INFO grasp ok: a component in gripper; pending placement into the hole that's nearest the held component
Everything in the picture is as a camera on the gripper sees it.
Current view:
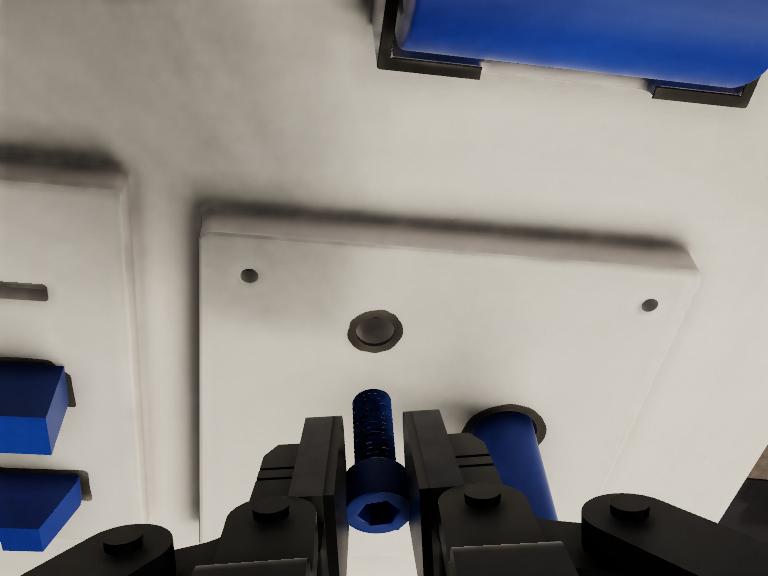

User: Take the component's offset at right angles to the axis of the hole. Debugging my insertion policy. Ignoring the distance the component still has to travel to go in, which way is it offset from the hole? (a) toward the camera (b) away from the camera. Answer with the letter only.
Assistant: b
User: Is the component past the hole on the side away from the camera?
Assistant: Yes
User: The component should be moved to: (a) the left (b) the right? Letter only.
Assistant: b
